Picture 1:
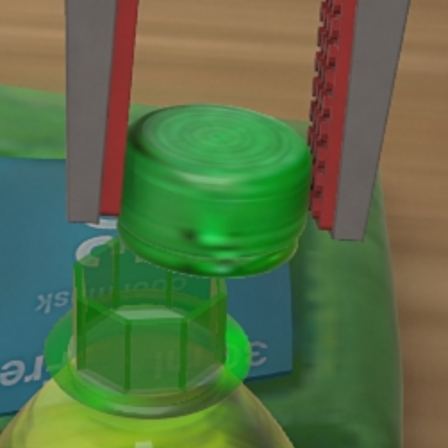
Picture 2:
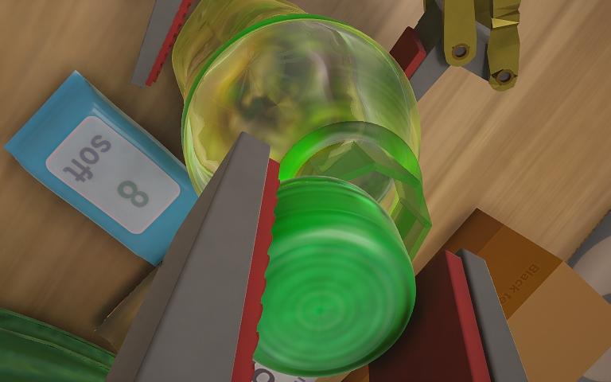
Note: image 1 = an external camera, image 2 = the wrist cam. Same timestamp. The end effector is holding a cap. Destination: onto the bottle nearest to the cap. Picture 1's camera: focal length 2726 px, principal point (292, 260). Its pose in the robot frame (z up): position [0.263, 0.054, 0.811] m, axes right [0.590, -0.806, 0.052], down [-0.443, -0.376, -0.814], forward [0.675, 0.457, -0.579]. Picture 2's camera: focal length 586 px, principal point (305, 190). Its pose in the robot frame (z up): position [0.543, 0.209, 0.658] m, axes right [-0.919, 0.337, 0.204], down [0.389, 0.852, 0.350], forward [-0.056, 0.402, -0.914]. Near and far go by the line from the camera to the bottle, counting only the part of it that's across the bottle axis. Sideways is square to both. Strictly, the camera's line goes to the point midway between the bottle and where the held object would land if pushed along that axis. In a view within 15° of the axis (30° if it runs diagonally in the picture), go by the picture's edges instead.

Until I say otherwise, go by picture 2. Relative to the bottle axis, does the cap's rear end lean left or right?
left
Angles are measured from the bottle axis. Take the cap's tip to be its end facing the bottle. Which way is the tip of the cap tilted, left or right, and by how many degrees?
Right, 9 degrees
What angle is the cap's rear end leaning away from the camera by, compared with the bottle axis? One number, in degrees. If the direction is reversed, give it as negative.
1
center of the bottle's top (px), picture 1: (150, 279)
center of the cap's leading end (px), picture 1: (206, 237)
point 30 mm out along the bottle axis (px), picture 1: (154, 113)
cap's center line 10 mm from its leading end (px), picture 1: (213, 179)
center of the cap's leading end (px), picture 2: (310, 248)
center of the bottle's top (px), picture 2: (368, 227)
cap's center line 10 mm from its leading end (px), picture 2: (316, 282)
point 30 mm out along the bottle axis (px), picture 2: (436, 319)
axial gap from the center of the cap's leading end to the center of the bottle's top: 3.0 mm
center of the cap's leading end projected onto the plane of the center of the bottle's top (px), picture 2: (307, 241)
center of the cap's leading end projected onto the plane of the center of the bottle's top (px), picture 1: (206, 252)
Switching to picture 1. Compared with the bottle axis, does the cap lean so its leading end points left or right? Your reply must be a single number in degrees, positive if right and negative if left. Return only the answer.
-3
